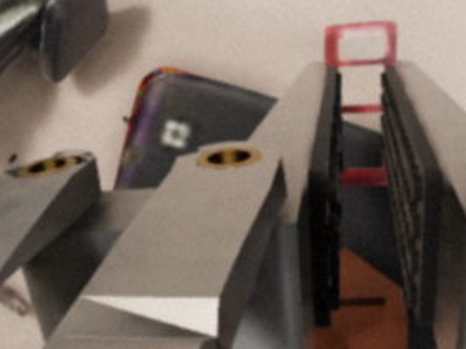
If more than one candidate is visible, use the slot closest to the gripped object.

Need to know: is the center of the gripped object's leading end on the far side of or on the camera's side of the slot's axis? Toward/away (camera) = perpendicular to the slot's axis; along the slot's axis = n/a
Camera's side
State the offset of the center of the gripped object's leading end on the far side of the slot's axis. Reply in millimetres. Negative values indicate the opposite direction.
-5.9
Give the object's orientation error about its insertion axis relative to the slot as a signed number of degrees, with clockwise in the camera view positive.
5°
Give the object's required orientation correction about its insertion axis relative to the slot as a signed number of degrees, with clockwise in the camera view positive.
-5°
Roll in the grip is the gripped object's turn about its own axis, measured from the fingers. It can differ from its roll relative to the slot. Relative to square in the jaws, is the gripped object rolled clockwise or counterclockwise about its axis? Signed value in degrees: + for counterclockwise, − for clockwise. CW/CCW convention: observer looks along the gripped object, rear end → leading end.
-4
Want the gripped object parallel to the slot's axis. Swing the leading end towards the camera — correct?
Yes
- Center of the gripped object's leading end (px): (360, 185)
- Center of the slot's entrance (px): (347, 302)
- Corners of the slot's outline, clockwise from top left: (308, 299), (384, 297), (386, 305), (307, 307)
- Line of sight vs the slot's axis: 64 degrees
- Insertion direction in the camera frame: [0.02, 0.94, 0.34]
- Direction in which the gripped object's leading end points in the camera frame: [0.03, 0.88, 0.46]
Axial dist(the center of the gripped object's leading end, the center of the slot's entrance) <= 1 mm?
No
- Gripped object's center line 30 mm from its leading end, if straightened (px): (358, 60)
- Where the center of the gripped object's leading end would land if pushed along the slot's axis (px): (362, 311)
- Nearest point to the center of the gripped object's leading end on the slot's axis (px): (343, 180)
